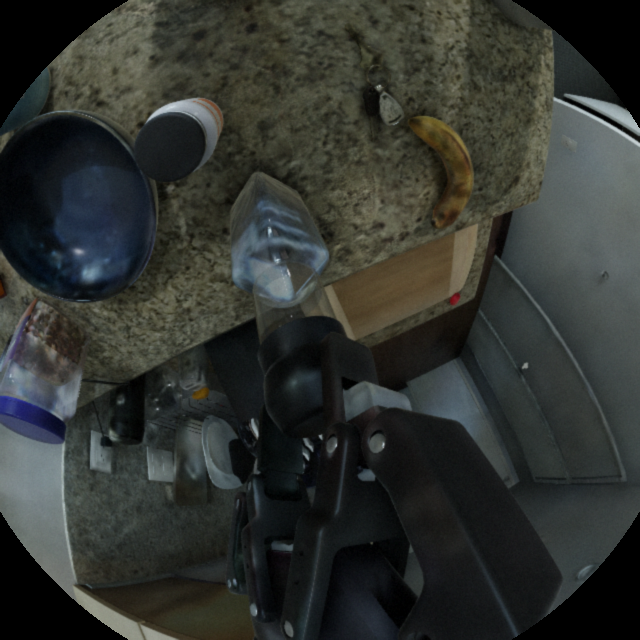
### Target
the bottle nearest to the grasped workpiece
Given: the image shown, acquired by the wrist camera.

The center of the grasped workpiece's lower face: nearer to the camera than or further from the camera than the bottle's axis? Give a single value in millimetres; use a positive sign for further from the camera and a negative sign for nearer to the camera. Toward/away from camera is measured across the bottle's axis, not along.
-2.3
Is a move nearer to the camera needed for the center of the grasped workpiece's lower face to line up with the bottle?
No
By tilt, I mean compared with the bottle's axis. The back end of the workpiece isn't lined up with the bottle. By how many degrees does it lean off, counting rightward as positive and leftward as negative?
+4°
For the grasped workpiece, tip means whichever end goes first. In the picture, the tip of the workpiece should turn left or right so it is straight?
right
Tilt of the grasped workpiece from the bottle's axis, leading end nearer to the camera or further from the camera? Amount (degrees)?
1° further
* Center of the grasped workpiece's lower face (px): (302, 346)
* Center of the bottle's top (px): (300, 339)
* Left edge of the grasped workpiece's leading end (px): (259, 361)
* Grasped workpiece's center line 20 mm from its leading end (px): (315, 379)
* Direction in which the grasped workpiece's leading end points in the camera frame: [-0.34, -0.73, 0.59]
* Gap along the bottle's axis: 6.2 mm
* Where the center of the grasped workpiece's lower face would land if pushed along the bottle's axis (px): (299, 337)
